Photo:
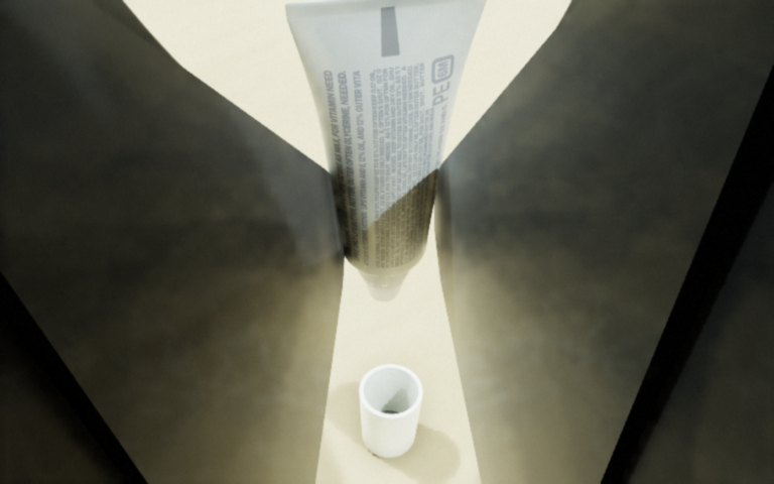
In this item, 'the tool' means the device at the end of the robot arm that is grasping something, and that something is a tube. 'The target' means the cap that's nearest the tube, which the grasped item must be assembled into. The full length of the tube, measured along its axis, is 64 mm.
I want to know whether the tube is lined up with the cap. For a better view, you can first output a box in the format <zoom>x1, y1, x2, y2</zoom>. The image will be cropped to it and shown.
<zoom>130, 54, 560, 484</zoom>
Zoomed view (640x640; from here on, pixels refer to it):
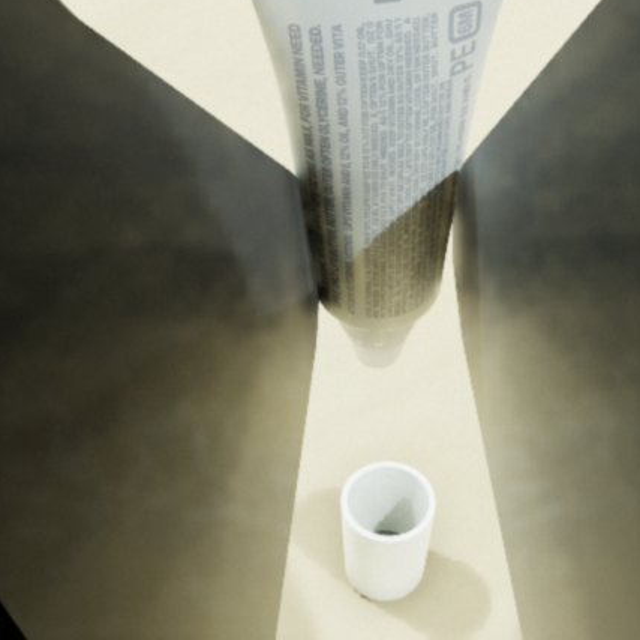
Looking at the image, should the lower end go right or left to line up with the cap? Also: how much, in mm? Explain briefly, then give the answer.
Lower end at (377, 349), cap at (388, 500)
Gap along the axis ≈ 30.7 mm
Pushed straight in, it lands at (370, 484)
Its miss has a component of 18.7 px left
Scale that way ≈ 6.27 px/mm
Offset = 18.7 / 6.27 = 3.0 mm
Answer: Right, 3.0 mm
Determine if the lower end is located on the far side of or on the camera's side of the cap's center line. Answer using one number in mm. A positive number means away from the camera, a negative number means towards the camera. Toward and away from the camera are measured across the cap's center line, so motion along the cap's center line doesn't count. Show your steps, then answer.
Lower end at (377, 349), cap at (388, 500)
Gap along the axis ≈ 30.7 mm
Pushed straight in, it lands at (370, 484)
Its miss has a component of 14.5 px away from the camera
Scale that way ≈ 5.26 px/mm
Offset = 14.5 / 5.26 = 2.8 mm
Answer: 2.8
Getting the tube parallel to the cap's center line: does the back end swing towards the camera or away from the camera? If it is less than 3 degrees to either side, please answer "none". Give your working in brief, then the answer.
If it were straight, the tube would be seen about 45° from end-on
It's seen about 33° from end-on
Its back end leans 45 - 33 = 12° towards the camera, so its lower end points away from the camera
Answer: Away
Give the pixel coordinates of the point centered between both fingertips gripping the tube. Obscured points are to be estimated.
(377, 221)
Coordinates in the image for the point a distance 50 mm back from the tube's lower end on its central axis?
(382, 51)
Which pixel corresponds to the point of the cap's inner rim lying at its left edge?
(347, 497)
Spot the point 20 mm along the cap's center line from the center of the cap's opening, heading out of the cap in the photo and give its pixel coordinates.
(394, 417)
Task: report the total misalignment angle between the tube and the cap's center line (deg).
12 degrees
